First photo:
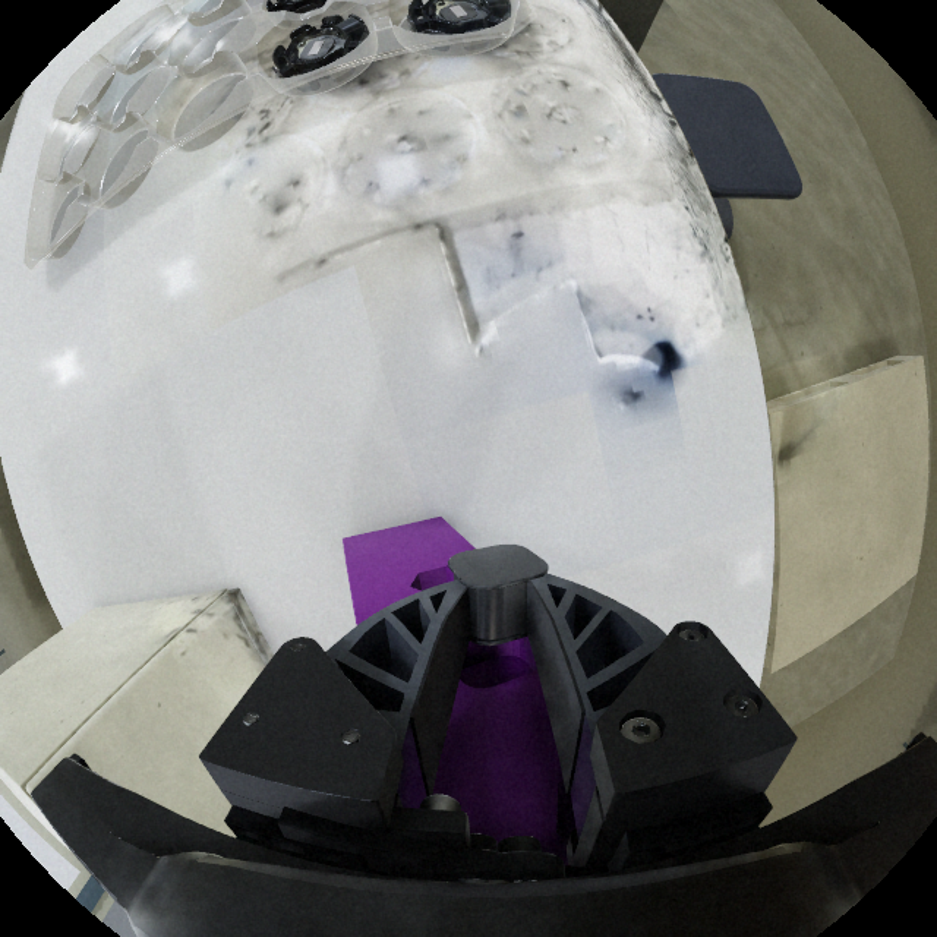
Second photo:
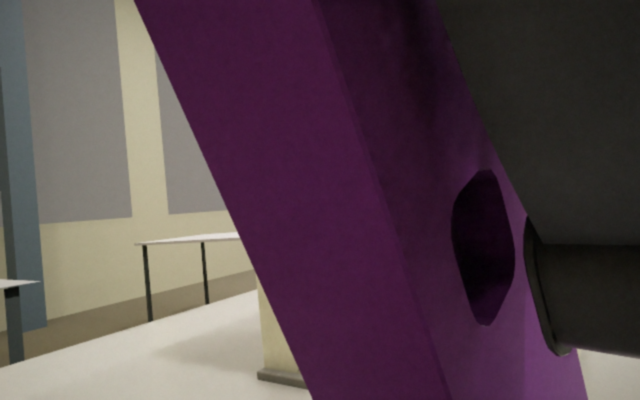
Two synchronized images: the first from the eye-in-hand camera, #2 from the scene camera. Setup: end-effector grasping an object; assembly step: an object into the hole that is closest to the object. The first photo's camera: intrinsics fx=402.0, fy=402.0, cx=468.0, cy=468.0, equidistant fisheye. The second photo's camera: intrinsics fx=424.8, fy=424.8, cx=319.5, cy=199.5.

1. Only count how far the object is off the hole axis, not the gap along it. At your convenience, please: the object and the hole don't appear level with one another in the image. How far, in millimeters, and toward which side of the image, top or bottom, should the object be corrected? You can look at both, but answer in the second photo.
Toward the top, 3 mm

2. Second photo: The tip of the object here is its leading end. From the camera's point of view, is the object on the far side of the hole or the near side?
The near side

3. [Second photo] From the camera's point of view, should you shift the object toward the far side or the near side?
The far side

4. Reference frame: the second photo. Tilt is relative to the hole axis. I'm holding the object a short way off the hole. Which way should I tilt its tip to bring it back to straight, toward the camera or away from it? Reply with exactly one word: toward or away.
toward

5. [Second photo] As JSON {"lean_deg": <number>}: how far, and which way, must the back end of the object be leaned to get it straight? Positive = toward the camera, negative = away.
{"lean_deg": -4}

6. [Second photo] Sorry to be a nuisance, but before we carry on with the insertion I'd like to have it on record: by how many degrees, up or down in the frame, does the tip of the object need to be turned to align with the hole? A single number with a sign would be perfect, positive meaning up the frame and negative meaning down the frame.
-2°
